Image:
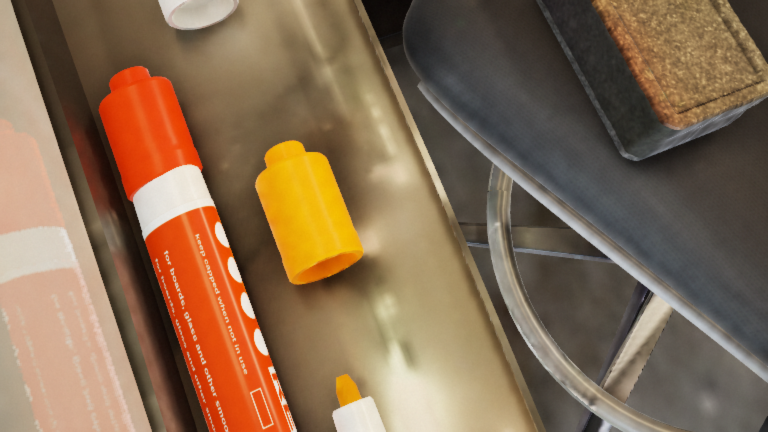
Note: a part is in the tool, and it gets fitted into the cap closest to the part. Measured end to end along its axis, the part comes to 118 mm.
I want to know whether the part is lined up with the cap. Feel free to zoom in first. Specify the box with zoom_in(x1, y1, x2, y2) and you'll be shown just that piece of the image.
zoom_in(170, 172, 430, 432)
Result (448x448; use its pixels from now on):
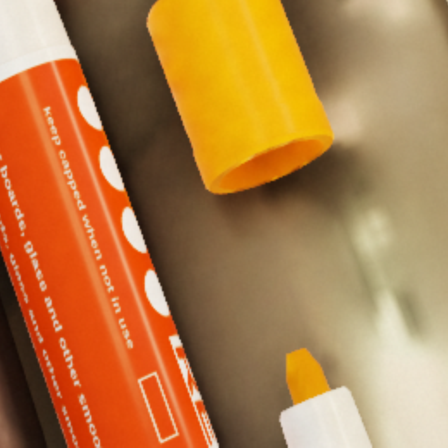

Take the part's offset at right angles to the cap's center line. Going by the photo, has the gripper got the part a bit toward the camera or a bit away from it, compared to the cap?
A bit away from the camera, 2.3 mm.

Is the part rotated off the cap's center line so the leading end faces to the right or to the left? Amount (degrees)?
1 degree right

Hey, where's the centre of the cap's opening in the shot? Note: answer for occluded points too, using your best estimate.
[271, 164]

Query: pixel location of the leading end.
[295, 351]

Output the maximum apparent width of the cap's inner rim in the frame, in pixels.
107

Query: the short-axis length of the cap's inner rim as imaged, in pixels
25

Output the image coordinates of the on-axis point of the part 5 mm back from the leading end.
[310, 389]

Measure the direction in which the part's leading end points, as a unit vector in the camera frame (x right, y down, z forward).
[-0.38, -0.89, 0.27]

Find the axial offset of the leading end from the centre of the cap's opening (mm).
23.1

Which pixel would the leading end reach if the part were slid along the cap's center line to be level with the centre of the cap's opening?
[229, 186]
